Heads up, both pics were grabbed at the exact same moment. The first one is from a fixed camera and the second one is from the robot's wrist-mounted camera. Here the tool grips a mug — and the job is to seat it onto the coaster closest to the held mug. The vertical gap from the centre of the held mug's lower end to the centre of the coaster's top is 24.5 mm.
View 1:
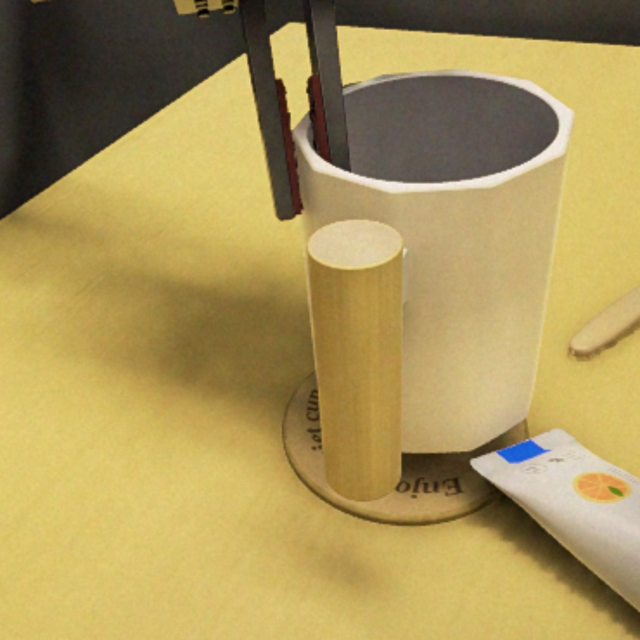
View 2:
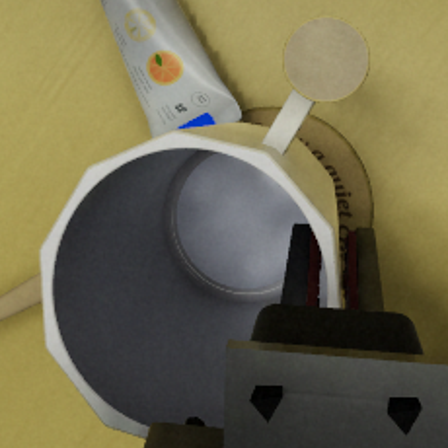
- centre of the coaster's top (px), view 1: (402, 420)
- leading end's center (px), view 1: (424, 373)
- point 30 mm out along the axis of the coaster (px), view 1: (402, 365)
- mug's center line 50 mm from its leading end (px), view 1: (426, 269)
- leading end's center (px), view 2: (246, 214)
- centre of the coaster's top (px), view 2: (271, 207)
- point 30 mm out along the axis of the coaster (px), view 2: (263, 219)
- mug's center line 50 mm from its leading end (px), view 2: (225, 241)
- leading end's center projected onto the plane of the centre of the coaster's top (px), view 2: (255, 204)
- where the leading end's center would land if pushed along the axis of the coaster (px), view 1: (422, 418)
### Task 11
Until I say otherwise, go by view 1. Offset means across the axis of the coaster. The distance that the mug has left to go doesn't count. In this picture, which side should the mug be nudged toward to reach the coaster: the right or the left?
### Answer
It should be nudged toward the left.
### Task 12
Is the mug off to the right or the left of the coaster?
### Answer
It's off to the right.
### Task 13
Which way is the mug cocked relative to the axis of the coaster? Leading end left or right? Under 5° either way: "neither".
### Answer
neither
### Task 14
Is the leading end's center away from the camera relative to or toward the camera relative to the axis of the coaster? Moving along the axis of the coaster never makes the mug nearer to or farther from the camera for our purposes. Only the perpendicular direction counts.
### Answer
away
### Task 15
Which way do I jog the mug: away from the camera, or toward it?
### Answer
toward
